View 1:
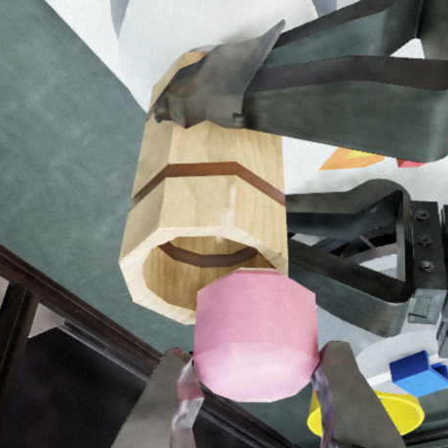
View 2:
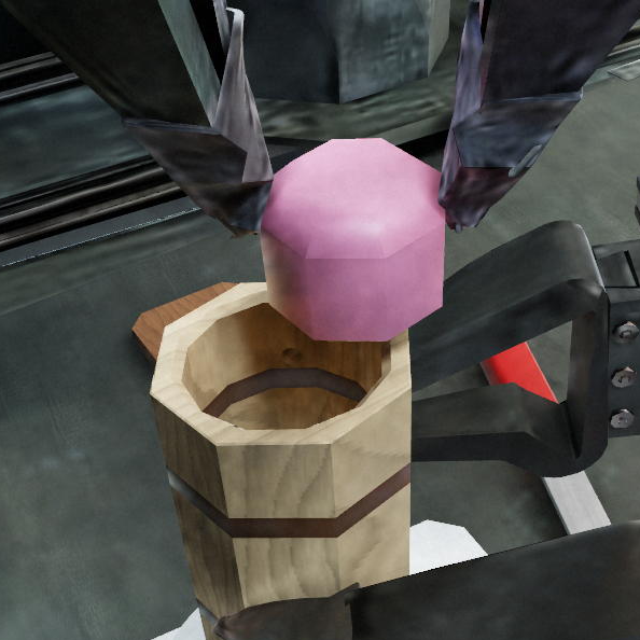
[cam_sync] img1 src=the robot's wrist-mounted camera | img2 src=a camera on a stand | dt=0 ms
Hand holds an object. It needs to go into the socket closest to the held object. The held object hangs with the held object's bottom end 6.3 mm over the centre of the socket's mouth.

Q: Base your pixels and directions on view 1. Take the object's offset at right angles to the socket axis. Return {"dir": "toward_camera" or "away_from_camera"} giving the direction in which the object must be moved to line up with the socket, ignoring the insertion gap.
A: {"dir": "away_from_camera"}
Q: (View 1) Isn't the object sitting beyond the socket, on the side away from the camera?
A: No
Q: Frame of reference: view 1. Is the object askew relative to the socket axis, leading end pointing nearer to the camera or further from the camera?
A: nearer
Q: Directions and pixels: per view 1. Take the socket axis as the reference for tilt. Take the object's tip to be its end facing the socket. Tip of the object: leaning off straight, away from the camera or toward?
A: Toward
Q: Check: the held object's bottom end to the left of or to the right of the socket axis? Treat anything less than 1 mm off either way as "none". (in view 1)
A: right
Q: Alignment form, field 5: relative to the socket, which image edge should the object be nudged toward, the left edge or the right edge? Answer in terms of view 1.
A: Left edge
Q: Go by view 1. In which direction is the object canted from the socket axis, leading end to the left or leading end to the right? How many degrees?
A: 0°
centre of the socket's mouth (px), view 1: (206, 281)
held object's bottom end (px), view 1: (255, 287)
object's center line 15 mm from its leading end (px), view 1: (255, 345)
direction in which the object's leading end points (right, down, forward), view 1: [0.02, -0.82, 0.58]
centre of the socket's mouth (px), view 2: (280, 355)
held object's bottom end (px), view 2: (358, 302)
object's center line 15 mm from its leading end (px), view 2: (354, 229)
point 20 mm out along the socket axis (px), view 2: (270, 254)
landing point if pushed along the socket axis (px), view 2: (359, 333)
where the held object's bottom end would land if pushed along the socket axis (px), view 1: (255, 266)
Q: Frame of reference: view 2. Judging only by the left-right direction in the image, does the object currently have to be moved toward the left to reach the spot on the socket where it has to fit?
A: Yes
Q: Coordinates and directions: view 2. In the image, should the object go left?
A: Yes
